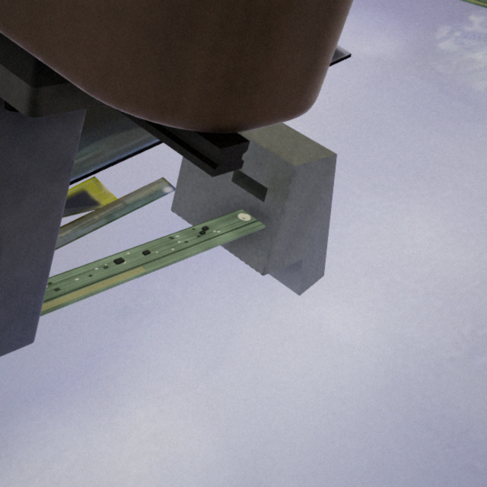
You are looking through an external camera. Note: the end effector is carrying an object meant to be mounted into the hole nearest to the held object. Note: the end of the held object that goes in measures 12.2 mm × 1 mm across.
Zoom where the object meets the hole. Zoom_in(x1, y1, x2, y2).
zoom_in(170, 120, 350, 300)
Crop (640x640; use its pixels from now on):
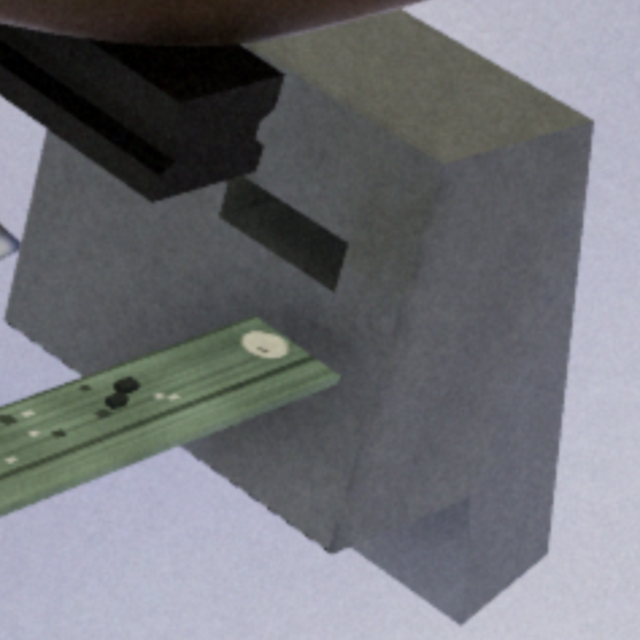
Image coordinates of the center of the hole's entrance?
(282, 230)
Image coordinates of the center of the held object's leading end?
(295, 349)
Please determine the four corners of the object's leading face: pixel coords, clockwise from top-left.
(254, 314), (340, 375), (337, 383), (251, 323)
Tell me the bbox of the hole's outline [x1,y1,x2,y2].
[218, 168, 348, 292]
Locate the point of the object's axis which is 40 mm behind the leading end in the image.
(19, 453)
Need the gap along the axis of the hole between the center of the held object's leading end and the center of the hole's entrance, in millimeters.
7 mm
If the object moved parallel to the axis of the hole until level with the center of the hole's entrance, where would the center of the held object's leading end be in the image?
(340, 333)
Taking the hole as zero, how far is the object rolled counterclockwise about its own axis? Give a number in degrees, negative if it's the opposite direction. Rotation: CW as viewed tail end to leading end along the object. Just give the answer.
-2
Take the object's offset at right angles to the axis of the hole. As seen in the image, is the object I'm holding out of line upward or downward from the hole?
downward
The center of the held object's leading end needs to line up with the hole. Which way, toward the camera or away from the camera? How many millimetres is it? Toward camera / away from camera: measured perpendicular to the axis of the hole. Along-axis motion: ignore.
away, 3 mm
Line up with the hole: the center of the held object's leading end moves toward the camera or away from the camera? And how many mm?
away, 3 mm
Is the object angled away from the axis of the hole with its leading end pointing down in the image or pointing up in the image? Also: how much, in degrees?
up, 1°
